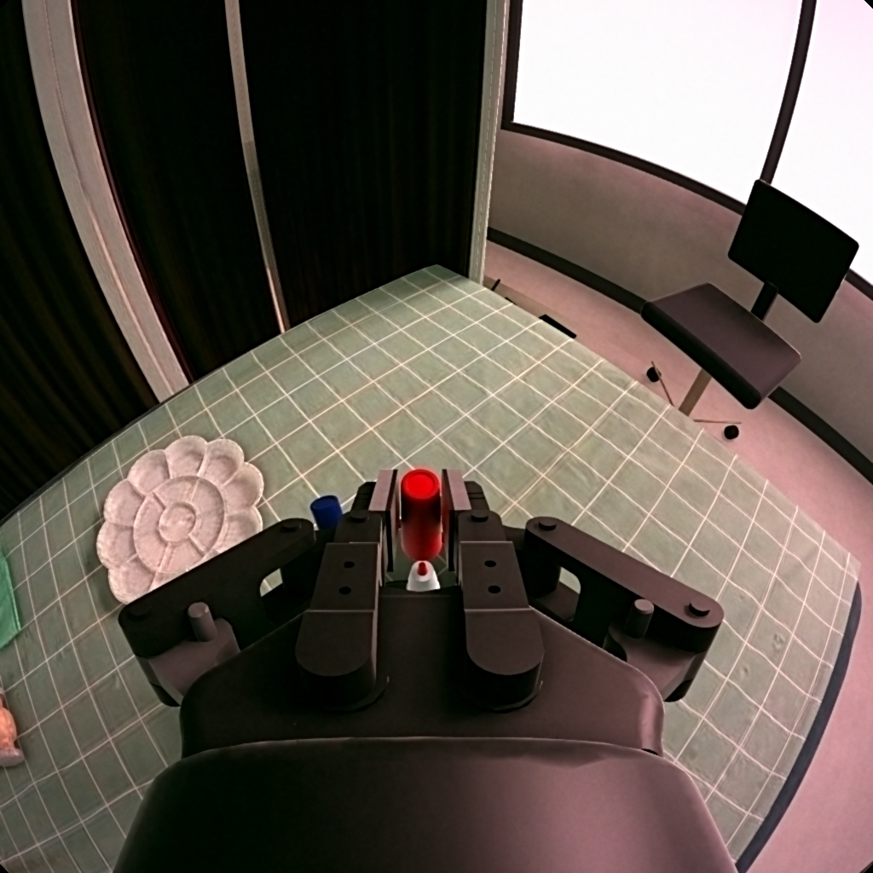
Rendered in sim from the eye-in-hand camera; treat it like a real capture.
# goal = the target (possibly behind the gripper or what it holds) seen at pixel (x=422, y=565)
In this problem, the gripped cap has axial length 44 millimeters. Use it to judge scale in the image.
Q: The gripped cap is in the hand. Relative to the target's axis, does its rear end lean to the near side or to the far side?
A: far side

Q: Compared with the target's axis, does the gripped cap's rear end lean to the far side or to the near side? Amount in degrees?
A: far side, 3 degrees

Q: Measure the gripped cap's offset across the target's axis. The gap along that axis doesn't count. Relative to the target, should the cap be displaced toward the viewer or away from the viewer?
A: Toward the viewer
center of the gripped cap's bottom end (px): (421, 543)
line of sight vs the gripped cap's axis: 27 degrees
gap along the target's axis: 5.1 mm
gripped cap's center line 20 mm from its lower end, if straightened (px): (420, 521)
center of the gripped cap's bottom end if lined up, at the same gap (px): (422, 560)
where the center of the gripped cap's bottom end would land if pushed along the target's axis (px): (421, 547)
